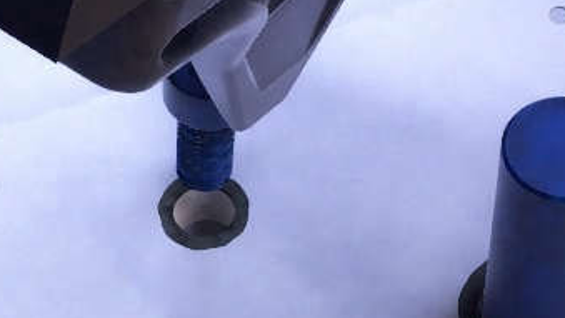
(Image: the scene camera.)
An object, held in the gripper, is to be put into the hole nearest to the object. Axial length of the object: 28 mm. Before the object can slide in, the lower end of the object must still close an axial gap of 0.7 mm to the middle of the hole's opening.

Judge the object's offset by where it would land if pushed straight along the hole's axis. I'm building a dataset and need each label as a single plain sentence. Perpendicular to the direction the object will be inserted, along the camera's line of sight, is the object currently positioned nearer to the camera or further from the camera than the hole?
It is positioned further from the camera.

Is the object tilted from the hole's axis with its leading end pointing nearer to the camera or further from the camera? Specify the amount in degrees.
1° further

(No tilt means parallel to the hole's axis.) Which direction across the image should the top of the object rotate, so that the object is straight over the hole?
Left

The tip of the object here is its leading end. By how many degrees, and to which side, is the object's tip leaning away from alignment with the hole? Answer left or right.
3 degrees, left
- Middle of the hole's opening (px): [203, 209]
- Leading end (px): [204, 170]
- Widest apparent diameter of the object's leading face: 56 px
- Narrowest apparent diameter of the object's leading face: 47 px
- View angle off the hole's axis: 32°
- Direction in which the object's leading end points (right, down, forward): [-0.02, 0.53, 0.85]
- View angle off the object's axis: 32°
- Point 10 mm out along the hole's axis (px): [201, 171]
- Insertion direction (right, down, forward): [0.04, 0.55, 0.84]
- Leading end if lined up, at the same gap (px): [203, 206]
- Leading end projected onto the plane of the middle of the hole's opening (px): [204, 173]
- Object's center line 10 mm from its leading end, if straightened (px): [201, 131]
